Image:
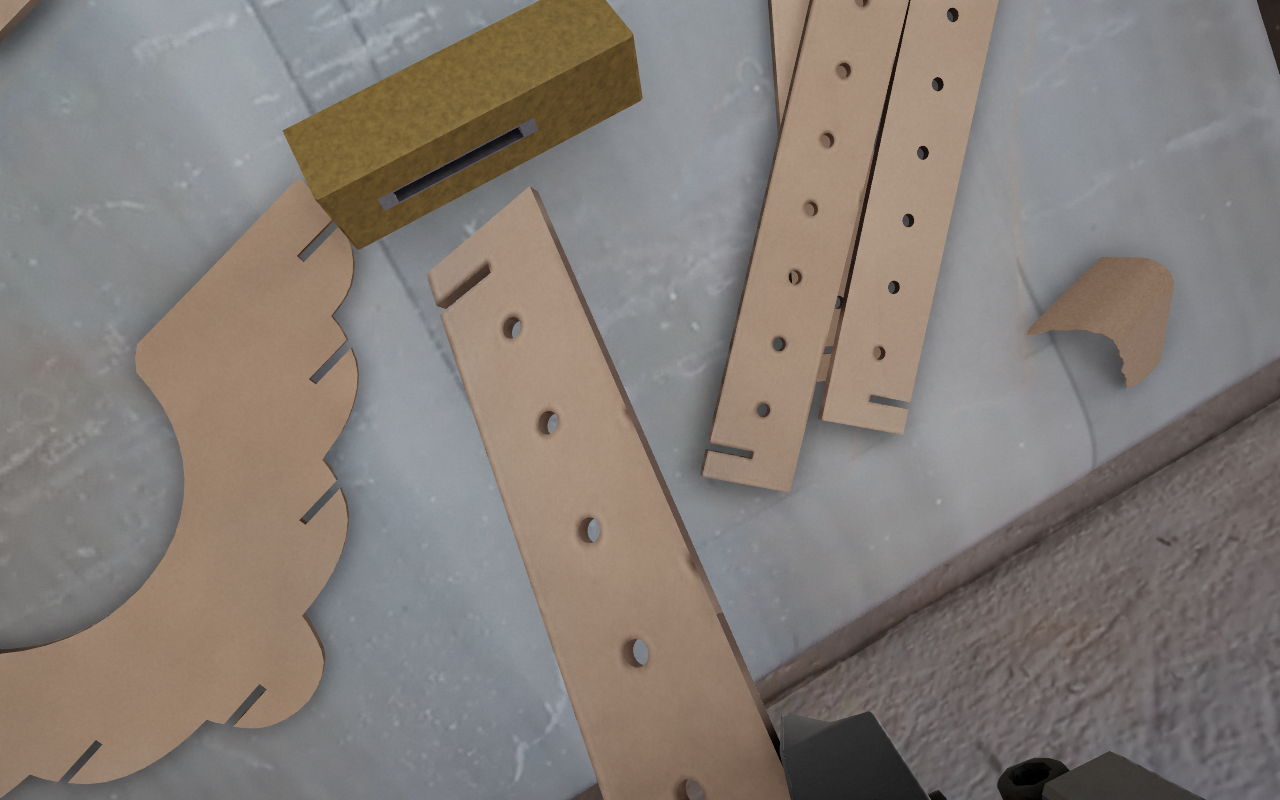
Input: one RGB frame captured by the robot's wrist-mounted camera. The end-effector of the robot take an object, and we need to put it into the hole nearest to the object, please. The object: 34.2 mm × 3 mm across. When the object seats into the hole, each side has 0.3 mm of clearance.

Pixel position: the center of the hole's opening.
(459, 164)
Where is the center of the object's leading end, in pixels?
(480, 234)
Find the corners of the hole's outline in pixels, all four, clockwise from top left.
(393, 192), (519, 126), (523, 136), (399, 202)
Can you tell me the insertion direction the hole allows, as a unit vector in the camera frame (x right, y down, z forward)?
[-0.49, -0.78, 0.38]
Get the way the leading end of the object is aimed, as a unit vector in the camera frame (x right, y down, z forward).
[-0.38, -0.84, 0.38]
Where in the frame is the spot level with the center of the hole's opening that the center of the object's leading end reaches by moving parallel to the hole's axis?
(442, 170)
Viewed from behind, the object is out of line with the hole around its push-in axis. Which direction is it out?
Counterclockwise
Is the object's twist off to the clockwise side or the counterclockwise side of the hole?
counterclockwise
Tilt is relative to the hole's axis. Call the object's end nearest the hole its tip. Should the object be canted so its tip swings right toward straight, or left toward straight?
Left
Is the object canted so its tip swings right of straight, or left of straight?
Right
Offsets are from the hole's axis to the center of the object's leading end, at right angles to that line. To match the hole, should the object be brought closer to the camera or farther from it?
Farther
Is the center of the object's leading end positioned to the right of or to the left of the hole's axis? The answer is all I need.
left
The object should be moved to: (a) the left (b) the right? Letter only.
b
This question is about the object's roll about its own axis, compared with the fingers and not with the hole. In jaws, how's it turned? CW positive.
-21°
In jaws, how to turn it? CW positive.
+21°
